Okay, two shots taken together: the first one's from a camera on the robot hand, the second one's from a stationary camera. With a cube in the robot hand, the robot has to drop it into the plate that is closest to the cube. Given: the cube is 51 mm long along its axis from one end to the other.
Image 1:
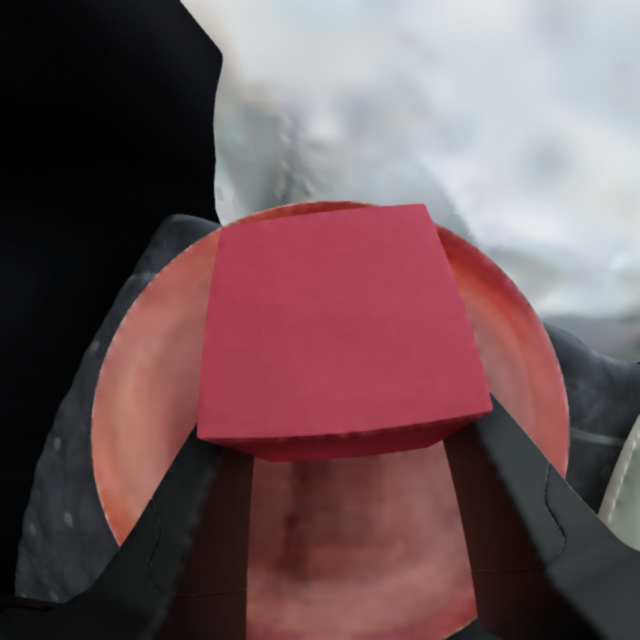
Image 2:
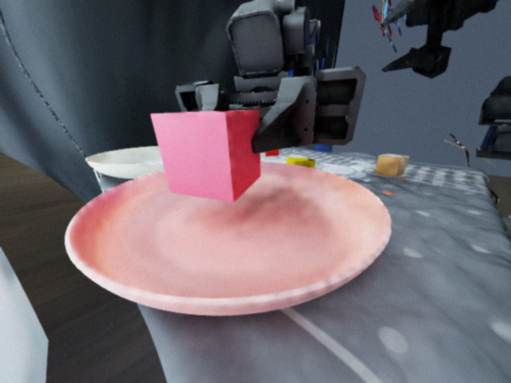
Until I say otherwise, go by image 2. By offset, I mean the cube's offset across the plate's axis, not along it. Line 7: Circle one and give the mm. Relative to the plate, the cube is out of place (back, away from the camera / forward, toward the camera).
Forward, toward the camera, 1.9 mm

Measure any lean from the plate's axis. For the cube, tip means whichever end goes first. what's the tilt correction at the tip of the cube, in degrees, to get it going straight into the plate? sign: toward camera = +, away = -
+3°

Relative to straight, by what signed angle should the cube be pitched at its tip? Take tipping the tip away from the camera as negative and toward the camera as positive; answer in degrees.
+3°

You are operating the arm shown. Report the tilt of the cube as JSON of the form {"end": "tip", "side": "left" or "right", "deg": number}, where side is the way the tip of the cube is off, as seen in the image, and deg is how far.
{"end": "tip", "side": "right", "deg": 2}

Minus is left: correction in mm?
15.2 mm
